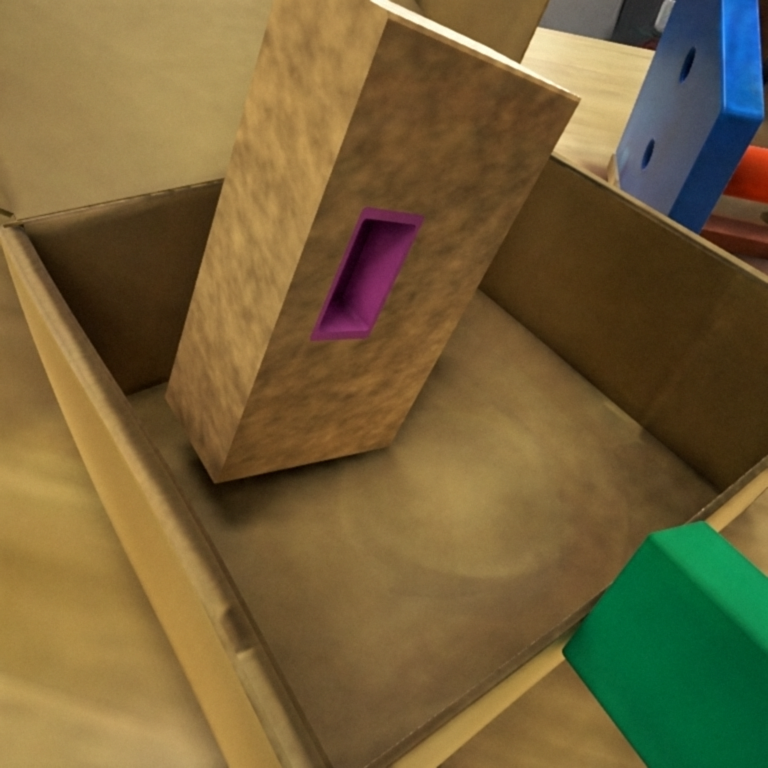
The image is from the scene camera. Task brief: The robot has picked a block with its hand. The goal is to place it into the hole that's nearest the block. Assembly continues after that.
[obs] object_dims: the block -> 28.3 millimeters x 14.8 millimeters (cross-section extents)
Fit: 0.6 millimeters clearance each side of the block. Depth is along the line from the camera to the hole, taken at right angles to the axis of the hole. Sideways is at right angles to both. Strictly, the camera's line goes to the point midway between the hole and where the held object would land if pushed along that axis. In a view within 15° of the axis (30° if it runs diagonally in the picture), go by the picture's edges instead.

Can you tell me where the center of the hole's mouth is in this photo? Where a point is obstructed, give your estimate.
x=366, y=279
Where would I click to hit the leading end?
x=628, y=586
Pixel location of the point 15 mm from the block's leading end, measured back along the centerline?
x=705, y=670
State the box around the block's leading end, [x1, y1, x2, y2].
[557, 517, 704, 652]
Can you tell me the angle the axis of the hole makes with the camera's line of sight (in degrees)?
50
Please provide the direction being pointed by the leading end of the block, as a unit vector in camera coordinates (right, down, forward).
[-0.46, -0.58, 0.67]
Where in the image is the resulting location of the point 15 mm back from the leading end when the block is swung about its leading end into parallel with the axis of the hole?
x=707, y=669
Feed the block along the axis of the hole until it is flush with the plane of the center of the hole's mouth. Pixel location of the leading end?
x=351, y=295
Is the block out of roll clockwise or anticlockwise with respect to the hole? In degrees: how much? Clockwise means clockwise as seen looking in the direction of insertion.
2° anticlockwise
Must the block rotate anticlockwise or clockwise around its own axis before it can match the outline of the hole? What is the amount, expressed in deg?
2° clockwise
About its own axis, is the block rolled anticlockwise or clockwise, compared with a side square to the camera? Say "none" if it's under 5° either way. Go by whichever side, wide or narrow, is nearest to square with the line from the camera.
anticlockwise
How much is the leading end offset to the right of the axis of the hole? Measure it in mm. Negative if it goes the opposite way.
-4.8
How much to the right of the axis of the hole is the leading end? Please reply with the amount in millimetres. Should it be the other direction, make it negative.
-4.8
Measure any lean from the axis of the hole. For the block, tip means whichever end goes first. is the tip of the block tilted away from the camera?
yes
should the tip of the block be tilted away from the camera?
no
